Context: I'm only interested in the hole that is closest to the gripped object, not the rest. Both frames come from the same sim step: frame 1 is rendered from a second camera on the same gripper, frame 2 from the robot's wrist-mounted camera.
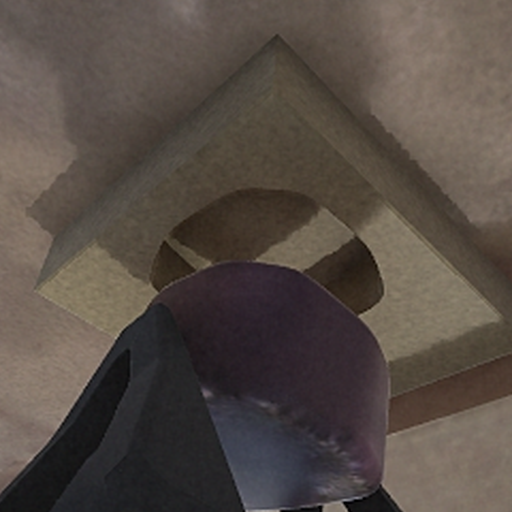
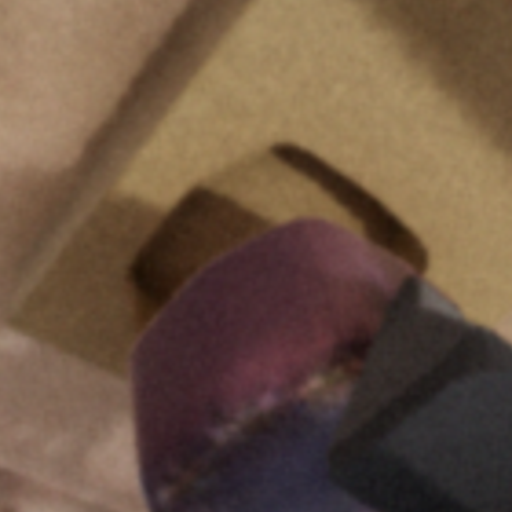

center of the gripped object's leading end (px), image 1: [260, 344]
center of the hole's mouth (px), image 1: [263, 285]
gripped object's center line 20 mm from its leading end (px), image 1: [246, 407]
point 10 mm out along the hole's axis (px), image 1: [261, 310]
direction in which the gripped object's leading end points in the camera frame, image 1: [0.22, -0.77, 0.60]
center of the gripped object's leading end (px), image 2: [298, 342]
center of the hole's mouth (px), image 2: [283, 285]
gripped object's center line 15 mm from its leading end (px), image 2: [315, 393]
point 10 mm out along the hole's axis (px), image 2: [290, 309]
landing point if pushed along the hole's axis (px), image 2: [280, 284]
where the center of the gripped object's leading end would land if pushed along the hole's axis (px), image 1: [264, 284]
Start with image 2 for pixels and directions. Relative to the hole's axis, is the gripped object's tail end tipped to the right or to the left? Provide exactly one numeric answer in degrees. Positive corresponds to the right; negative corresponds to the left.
1
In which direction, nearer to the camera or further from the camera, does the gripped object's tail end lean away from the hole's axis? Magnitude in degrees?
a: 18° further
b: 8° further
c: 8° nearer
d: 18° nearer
b
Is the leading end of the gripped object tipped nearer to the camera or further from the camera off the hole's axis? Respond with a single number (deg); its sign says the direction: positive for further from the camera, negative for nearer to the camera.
-8
